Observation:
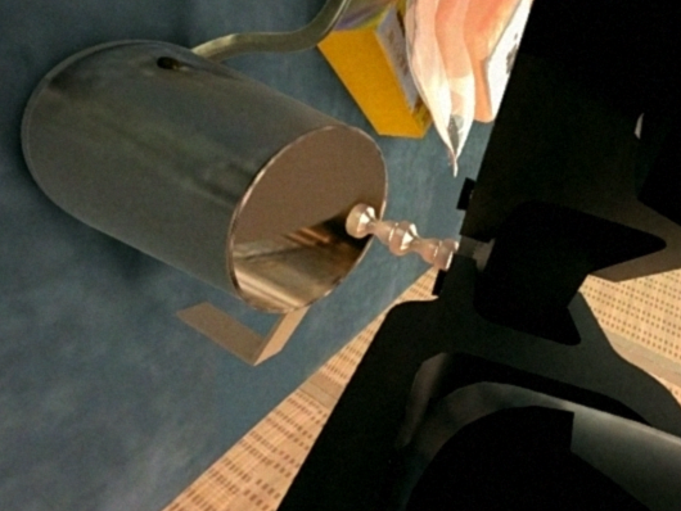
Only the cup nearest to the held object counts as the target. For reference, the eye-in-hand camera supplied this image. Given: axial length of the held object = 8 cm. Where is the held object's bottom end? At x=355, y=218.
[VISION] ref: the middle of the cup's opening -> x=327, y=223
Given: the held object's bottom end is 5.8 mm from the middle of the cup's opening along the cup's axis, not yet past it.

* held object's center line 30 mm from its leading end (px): x=434, y=250
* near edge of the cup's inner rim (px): x=252, y=190
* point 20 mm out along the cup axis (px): x=376, y=247
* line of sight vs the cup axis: 54 deg
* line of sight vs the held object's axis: 64 deg
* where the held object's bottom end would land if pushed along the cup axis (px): x=341, y=212
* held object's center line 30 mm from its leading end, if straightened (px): x=429, y=253

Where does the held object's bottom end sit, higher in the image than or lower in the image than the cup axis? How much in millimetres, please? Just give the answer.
higher, 5.4 mm

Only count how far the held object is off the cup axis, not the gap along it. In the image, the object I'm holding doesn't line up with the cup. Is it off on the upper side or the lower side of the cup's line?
upper

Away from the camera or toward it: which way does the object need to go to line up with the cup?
toward

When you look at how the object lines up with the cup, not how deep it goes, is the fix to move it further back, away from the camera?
No

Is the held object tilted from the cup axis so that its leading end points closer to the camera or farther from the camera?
closer

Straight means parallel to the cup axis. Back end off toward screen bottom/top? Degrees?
Toward screen top, 3°

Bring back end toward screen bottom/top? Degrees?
Toward screen bottom, 3°
